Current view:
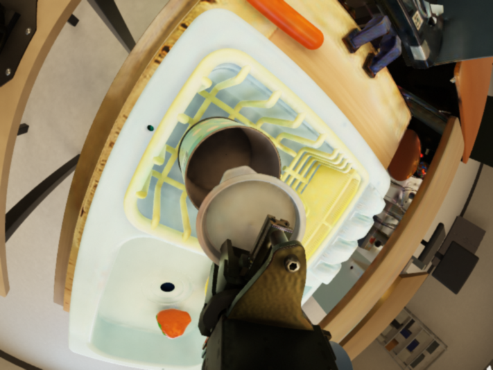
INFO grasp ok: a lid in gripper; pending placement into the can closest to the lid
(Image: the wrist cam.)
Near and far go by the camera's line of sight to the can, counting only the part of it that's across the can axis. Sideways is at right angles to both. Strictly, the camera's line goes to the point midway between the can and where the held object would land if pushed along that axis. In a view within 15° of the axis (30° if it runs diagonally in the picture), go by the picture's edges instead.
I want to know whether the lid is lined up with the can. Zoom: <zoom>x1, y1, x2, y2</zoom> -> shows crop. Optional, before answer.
<zoom>60, 80, 310, 330</zoom>
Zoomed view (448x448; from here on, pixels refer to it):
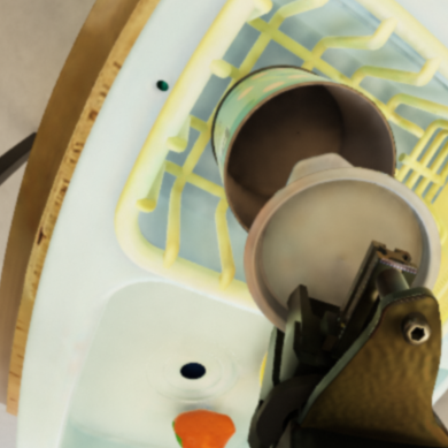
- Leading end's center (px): [341, 254]
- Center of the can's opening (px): [315, 172]
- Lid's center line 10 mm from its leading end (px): [344, 267]
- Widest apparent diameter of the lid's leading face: 166 px
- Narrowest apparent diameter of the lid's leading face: 150 px
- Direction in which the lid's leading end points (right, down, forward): [-0.07, -0.26, 0.96]
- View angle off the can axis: 26°
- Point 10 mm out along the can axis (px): [324, 182]
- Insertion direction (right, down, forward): [-0.34, -0.36, 0.87]
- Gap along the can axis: 14.2 mm
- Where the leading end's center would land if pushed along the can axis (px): [328, 235]
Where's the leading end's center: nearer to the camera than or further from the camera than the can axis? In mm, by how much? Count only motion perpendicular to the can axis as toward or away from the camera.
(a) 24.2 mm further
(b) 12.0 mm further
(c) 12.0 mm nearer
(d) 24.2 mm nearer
a
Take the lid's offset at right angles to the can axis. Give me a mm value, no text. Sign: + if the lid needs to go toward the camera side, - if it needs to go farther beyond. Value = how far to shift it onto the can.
24.2
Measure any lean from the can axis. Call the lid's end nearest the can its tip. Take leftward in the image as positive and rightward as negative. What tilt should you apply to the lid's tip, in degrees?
9°
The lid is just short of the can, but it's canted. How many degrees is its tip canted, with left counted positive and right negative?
-9°
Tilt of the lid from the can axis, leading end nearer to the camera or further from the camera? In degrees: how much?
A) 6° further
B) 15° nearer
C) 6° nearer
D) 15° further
D
